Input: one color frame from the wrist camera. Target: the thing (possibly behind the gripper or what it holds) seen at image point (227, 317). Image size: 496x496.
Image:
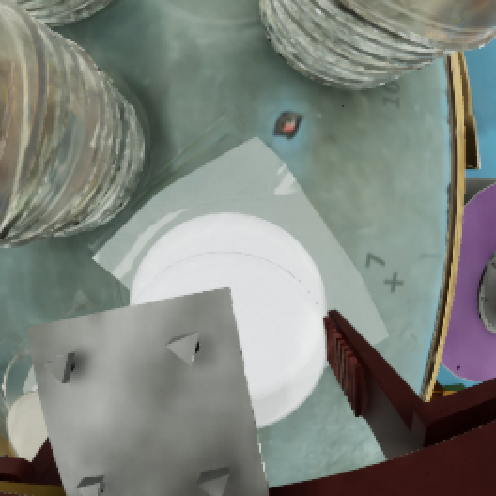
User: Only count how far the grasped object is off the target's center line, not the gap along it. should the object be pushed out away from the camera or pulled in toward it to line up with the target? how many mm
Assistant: pulled in toward the camera, 13.4 mm
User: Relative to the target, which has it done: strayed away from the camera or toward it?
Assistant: away
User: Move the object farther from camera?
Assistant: No
